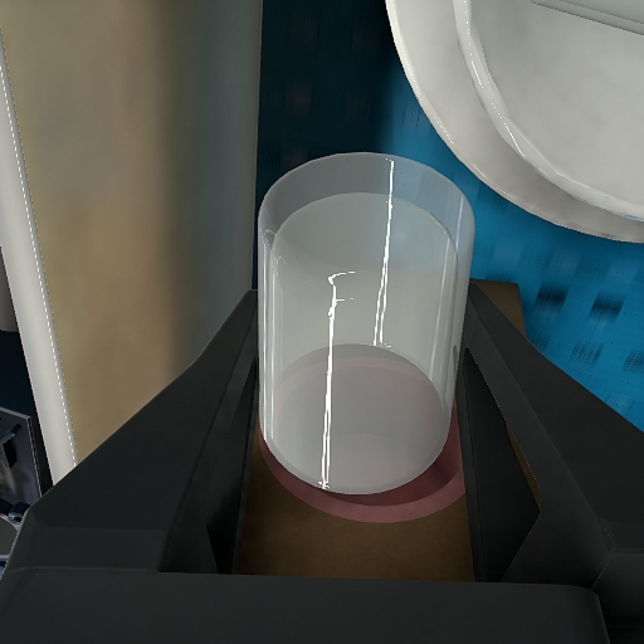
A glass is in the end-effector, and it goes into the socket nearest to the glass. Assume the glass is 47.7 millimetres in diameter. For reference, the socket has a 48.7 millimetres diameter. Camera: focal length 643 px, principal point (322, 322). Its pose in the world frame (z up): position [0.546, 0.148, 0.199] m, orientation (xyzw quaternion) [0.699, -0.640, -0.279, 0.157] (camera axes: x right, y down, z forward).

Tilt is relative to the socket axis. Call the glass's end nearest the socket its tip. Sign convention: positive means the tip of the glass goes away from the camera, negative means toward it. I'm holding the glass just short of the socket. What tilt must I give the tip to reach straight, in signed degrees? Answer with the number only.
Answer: -9.9

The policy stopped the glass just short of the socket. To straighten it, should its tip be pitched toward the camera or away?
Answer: Its tip should be pitched toward the camera.

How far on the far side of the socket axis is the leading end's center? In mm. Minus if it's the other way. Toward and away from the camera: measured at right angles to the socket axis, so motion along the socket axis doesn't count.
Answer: 0.2

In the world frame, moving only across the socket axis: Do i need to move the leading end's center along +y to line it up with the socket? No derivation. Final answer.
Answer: no

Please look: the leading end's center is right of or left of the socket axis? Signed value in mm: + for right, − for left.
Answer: -4.7

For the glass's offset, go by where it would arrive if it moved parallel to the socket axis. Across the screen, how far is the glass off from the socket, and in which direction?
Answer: 4.7 mm to the left

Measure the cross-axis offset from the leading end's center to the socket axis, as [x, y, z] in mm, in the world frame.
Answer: [0.0, -4.7, -0.1]

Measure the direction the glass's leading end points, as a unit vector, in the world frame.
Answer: [-0.99, 0.01, -0.17]

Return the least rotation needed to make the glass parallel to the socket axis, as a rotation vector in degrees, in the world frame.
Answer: [0, 10, 1]

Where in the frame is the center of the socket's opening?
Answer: (371, 428)

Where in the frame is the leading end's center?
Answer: (354, 410)

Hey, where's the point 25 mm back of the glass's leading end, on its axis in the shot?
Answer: (358, 344)

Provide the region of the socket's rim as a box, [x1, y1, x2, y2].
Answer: [276, 366, 467, 505]

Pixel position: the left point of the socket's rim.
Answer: (277, 418)

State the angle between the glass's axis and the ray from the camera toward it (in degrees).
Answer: 36.2

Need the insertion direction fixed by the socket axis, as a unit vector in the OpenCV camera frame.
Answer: [-0.03, 0.81, 0.59]

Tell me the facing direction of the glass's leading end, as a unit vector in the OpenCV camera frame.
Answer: [0.00, 0.69, 0.72]

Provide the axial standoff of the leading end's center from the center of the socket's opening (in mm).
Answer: 5.4

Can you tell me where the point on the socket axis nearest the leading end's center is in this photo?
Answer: (372, 412)

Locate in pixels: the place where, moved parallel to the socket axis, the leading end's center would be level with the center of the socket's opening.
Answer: (352, 425)

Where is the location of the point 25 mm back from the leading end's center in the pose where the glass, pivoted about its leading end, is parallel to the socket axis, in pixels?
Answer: (360, 331)
